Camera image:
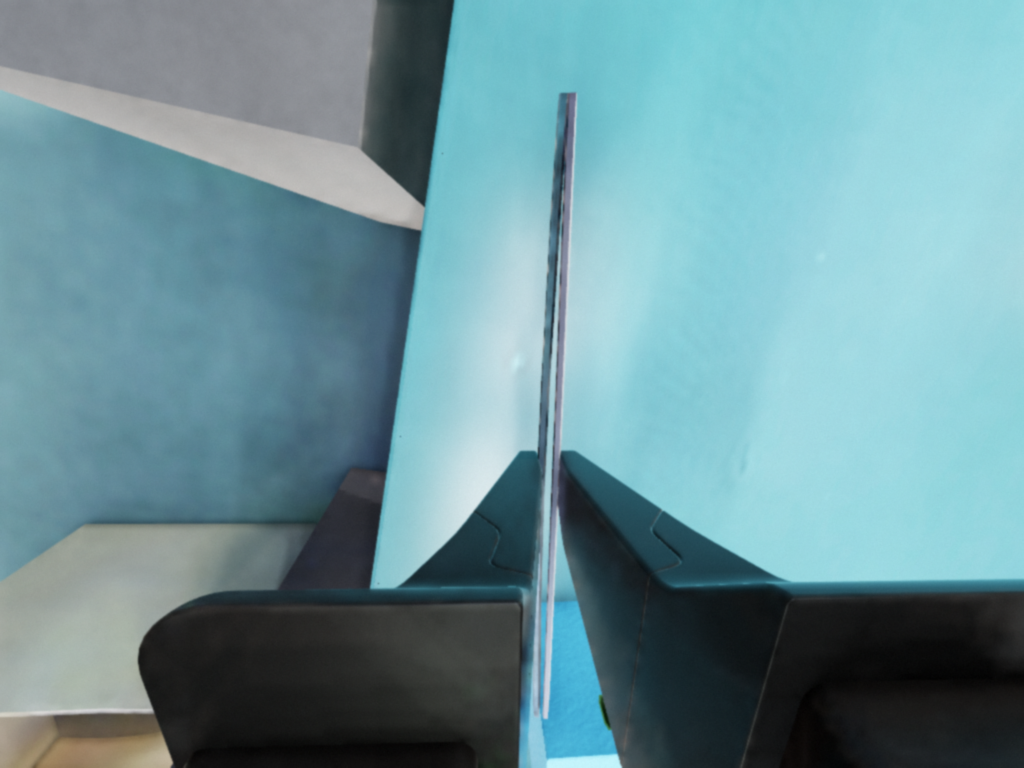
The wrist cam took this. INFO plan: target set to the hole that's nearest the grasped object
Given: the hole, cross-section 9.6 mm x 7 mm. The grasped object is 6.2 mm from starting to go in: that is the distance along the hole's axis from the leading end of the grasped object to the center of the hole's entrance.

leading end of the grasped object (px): [541, 709]
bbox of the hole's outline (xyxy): [598, 695, 631, 727]
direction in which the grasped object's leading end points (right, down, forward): [-0.01, 0.94, 0.33]
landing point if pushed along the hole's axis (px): [540, 725]
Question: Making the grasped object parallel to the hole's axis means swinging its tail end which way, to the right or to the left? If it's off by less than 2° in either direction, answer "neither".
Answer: neither
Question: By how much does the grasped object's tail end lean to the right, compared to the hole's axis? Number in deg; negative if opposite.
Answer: 1
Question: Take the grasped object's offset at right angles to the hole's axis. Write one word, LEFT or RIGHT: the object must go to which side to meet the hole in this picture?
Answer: RIGHT
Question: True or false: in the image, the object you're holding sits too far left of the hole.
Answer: True
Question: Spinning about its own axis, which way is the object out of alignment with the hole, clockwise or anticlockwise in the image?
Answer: It's out clockwise.
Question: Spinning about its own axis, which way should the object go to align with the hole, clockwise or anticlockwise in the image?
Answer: It should go anticlockwise.
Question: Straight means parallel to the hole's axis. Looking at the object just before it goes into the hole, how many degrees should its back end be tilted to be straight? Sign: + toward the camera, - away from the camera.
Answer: -4°
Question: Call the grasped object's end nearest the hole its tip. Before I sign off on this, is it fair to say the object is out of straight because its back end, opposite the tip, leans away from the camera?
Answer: No
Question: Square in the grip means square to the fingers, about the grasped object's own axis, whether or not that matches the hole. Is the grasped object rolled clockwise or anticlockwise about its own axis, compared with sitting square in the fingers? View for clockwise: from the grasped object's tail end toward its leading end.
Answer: clockwise
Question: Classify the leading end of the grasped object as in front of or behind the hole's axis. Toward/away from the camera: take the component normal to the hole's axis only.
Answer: in front
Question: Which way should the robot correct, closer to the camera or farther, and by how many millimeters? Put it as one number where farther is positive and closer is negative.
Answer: +9 mm
